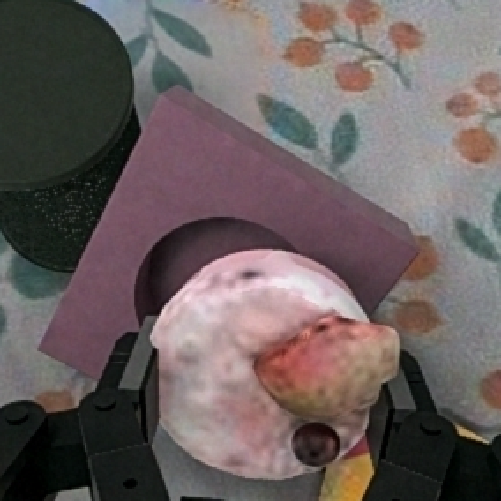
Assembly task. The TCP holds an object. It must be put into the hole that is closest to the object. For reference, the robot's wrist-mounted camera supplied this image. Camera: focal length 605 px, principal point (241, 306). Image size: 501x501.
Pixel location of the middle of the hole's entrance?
(225, 306)
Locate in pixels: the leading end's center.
(266, 339)
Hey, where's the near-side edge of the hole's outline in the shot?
(240, 218)
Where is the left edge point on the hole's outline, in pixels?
(134, 289)
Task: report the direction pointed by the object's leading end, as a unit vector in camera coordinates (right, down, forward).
[0.09, -0.46, 0.88]
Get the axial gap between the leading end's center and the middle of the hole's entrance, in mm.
34.8
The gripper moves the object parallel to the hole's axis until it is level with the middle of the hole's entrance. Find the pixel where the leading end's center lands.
(271, 293)
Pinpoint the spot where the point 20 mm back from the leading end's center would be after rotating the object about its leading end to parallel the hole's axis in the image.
(262, 373)
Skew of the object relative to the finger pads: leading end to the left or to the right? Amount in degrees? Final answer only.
2 degrees right
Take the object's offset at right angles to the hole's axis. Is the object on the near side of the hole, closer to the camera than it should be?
Yes
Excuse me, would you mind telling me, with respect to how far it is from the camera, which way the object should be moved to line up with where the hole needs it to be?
Farther from the camera
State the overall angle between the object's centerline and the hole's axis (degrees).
1
